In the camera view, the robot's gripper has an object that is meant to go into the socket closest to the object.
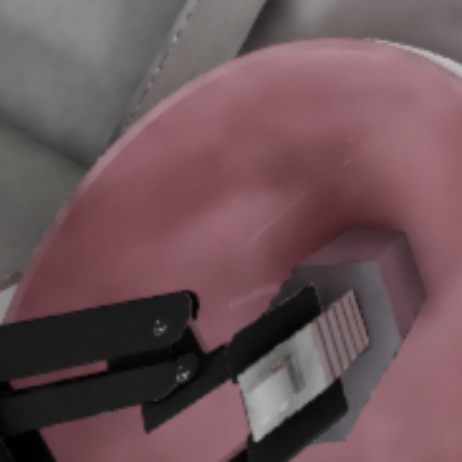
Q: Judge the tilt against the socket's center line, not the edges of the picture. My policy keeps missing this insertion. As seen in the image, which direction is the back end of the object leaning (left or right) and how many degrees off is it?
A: Left, 3.8 degrees
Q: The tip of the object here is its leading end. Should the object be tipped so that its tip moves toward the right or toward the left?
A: Its tip should move toward the left.
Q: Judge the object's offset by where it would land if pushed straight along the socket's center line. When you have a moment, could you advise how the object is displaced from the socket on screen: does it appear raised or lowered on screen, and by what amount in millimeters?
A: Raised, 2.6 mm
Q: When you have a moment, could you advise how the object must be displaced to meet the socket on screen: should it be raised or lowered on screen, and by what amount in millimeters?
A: Lowered, 2.6 mm
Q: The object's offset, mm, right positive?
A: 1.1 mm
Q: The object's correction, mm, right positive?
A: -1.1 mm
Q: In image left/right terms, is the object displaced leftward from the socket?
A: No
